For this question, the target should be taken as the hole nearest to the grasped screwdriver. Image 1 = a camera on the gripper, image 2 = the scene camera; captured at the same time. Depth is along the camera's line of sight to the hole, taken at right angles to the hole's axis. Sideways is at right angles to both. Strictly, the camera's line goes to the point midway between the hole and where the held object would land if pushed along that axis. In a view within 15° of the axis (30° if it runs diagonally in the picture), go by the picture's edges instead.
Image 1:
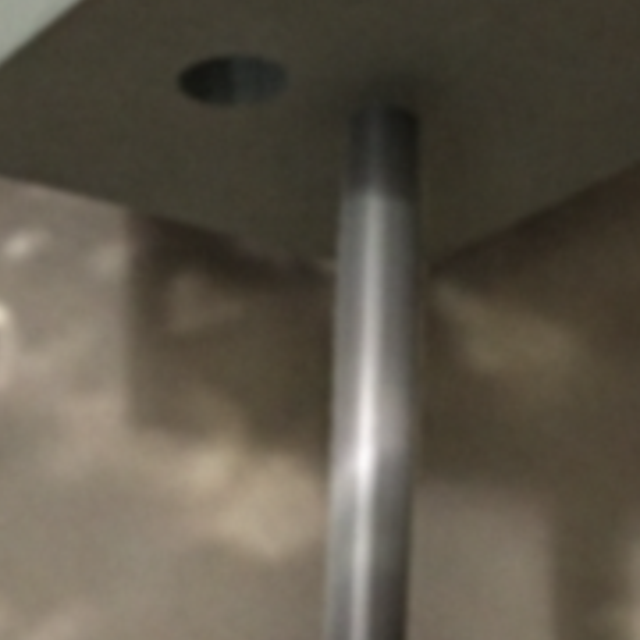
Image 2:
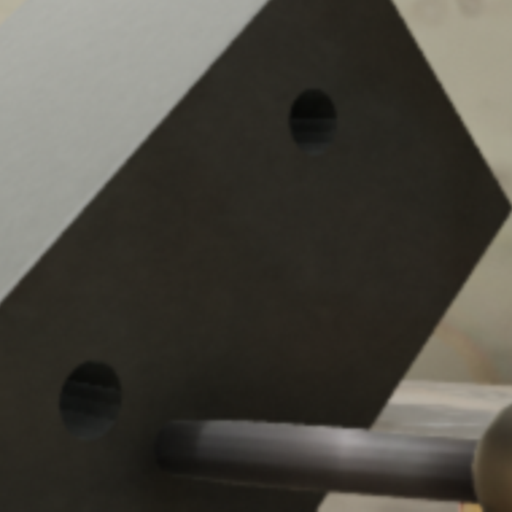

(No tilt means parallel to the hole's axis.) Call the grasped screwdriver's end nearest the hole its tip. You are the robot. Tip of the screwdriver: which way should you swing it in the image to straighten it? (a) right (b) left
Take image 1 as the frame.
b
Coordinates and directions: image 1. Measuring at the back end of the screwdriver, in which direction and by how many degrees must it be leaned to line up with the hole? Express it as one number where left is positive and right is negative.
-3.2°
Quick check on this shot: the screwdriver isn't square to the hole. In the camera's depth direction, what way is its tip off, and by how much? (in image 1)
Away from the camera, 5.6°
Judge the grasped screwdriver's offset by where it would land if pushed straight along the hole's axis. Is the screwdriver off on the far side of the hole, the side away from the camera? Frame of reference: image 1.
Yes
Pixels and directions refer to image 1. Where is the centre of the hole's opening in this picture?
(234, 81)
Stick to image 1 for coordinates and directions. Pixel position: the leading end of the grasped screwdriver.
(384, 112)
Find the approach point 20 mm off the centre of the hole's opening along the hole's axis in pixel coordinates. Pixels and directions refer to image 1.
(239, 413)
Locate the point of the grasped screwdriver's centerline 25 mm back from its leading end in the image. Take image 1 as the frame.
(375, 512)
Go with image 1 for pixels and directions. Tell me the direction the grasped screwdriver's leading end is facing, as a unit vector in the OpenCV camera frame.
[0.04, -0.96, 0.28]
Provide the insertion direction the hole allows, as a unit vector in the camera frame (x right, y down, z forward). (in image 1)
[-0.02, -0.98, 0.19]
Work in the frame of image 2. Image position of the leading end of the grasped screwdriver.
(168, 447)
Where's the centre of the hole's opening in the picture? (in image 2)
(91, 399)
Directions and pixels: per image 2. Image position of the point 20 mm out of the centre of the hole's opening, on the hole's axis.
(255, 435)
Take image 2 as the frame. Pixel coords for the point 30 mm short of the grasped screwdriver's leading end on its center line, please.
(428, 467)
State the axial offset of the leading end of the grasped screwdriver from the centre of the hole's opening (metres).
0.001 m
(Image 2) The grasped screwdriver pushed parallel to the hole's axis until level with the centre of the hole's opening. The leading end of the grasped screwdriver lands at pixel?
(162, 445)
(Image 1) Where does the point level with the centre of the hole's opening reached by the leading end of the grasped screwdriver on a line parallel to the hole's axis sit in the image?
(383, 99)
